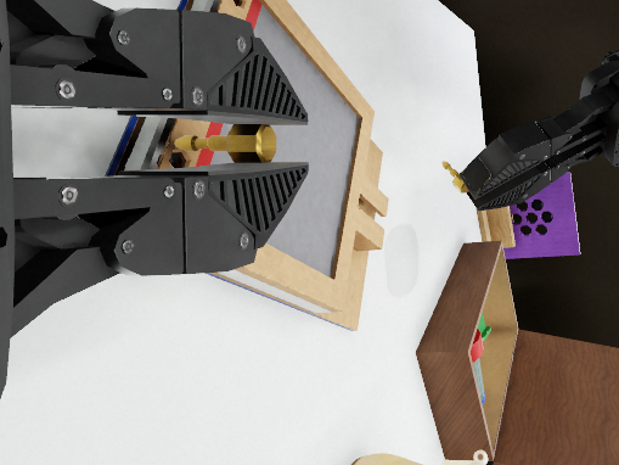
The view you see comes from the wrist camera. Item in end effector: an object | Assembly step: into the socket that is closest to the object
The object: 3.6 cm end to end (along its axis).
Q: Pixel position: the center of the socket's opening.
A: (180, 160)
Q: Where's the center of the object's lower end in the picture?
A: (176, 143)
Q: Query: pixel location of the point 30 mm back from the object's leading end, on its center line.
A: (252, 143)
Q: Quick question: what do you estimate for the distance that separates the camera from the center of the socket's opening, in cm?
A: 23.5 cm
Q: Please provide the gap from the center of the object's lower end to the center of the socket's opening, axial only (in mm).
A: 1.1 mm
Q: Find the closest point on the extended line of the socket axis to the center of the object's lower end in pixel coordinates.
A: (182, 160)
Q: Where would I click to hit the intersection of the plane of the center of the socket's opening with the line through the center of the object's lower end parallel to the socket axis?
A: (173, 143)
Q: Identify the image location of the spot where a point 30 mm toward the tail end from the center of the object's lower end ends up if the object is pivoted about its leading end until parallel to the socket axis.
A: (243, 134)
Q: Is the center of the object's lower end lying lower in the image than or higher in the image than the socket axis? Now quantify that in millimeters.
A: higher, 6.9 mm
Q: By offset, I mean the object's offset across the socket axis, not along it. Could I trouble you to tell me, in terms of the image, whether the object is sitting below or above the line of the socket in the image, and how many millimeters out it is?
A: Above, 6.9 mm
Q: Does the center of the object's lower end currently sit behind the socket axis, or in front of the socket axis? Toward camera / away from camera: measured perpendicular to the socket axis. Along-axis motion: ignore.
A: in front
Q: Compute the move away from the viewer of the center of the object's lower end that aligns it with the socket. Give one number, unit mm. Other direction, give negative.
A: 1.6
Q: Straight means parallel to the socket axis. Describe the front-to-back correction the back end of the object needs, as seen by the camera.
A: Leaning toward the camera
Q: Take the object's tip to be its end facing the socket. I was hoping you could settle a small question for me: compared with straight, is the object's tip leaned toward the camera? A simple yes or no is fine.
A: Yes
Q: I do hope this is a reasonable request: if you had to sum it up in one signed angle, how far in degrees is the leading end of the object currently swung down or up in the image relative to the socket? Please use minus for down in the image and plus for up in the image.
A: +6.9°
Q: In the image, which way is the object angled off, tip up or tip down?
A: Tip up
